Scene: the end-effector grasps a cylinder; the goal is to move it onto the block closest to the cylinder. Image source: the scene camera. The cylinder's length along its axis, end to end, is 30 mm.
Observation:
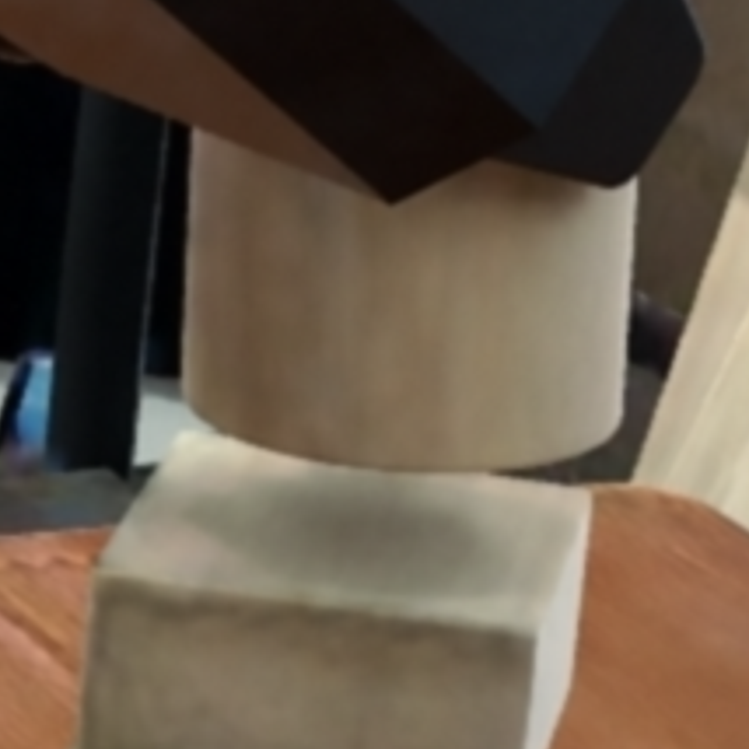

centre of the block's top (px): (350, 524)
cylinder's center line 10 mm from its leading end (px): (409, 261)

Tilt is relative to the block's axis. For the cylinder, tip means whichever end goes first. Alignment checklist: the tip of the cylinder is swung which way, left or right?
right

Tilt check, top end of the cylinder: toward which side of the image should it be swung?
Right
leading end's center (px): (400, 407)
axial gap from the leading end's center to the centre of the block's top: 8.2 mm
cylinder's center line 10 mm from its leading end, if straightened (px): (415, 262)

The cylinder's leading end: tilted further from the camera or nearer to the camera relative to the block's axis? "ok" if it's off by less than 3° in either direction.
ok
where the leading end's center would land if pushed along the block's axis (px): (388, 524)
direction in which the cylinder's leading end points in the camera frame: [-0.05, 0.97, 0.25]
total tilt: 2.4°
